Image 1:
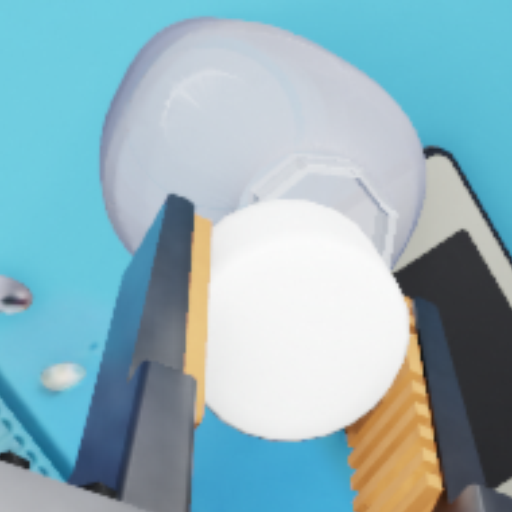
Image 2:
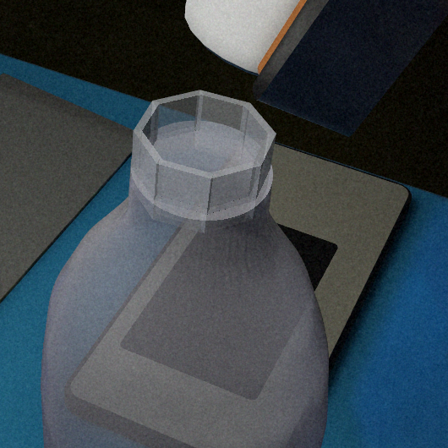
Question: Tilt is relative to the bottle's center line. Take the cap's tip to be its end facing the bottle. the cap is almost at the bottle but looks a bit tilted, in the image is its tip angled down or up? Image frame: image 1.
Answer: its tip is angled up.

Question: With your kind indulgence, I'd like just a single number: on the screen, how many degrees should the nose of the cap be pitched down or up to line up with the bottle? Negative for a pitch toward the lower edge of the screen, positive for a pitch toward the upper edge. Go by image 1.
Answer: -10°

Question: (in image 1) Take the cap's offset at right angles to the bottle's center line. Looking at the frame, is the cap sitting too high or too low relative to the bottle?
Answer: Too low

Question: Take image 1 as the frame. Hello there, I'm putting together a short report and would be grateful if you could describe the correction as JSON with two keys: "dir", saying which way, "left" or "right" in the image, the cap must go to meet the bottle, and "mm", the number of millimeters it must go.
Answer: {"dir": "right", "mm": 11.9}
